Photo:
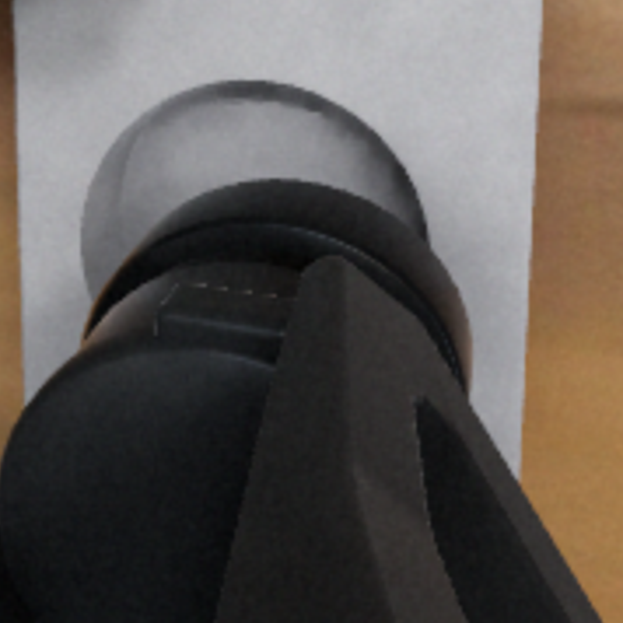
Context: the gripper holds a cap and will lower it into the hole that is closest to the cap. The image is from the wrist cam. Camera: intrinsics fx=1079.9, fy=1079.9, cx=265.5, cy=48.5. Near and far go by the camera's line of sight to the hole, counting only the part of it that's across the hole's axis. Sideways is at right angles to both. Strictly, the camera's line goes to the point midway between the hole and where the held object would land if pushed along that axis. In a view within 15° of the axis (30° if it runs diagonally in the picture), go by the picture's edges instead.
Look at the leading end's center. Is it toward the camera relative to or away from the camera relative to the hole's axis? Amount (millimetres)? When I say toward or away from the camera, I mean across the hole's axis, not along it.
4.6 mm away
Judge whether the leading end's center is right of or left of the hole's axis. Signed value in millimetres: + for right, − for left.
9.5
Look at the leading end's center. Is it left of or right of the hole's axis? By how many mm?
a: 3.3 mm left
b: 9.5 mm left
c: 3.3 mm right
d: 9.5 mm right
d
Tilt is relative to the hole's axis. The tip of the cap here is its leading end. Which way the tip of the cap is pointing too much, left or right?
It points too much to the left.
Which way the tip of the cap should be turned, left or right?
It should be turned to the right.
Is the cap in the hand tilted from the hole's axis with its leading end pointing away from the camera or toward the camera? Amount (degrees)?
5° toward
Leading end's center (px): (287, 345)
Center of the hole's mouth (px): (249, 253)
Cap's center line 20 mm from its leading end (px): (254, 446)
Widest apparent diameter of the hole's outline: 355 px
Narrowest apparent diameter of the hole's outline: 332 px
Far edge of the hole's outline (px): (172, 396)
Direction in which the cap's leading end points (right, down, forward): [0.19, -0.26, 0.95]
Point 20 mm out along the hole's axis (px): (209, 313)
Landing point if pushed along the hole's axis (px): (298, 319)
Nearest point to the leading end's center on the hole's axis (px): (235, 274)
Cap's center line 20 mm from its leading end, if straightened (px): (250, 425)
